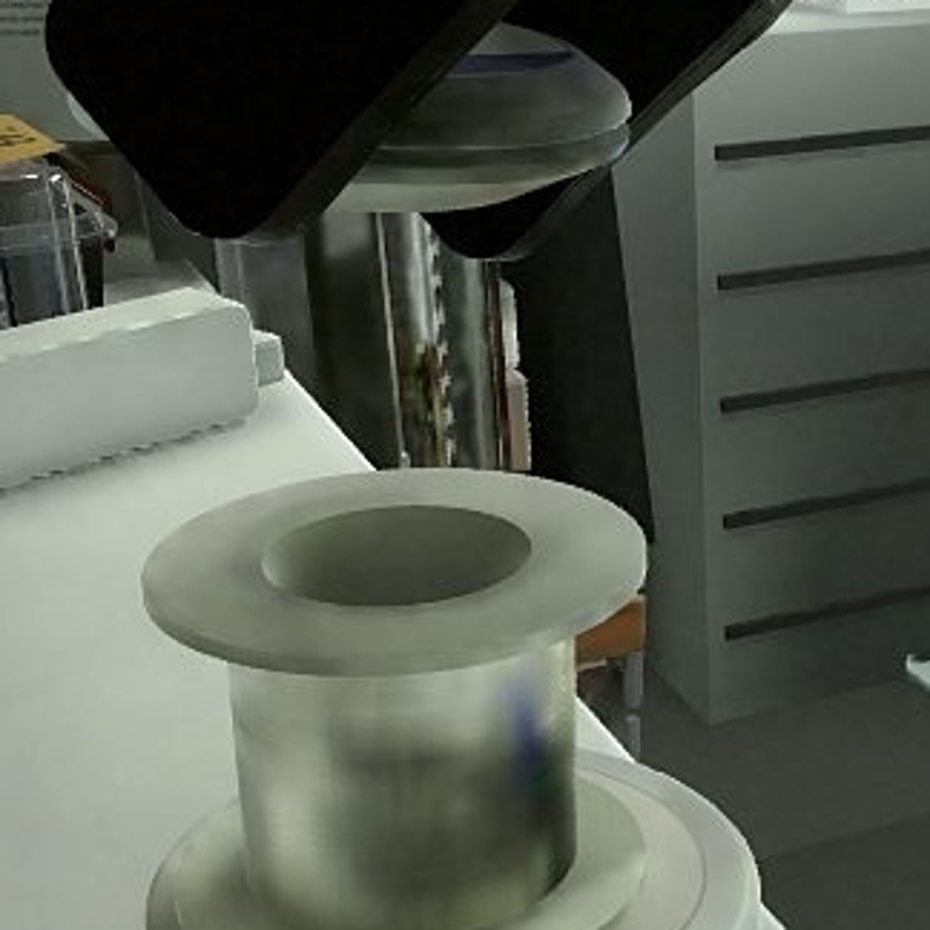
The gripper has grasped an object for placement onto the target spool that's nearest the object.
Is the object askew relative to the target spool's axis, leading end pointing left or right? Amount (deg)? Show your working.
Leading end at (359, 173)
10 mm back along its center line: (359, 49)
If it were straight, that would be at (347, 49)
The difference has a component of 12.2 px right
At about 12.79 px/mm, that's 12.2 / 12.79 = 1.0 mm
Its tail end leans asin(1.0 / 10) = 6° that way, so its leading end points left
So: left, 6°
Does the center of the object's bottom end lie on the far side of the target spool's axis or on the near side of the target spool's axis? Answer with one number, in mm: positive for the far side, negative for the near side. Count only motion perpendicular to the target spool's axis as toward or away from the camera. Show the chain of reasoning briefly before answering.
Leading end at (359, 173), target spool at (397, 551)
Gap along the axis ≈ 33.8 mm
Pushed straight on, it lands at (394, 552)
Its miss has a component of 0.4 px to the near side
Scale that way ≈ 4.29 px/mm
Offset = 0.4 / 4.29 = 0.1 mm
So: -0.1
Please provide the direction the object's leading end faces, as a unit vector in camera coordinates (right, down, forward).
[-0.10, 0.92, 0.39]
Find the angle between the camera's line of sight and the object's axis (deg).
78°
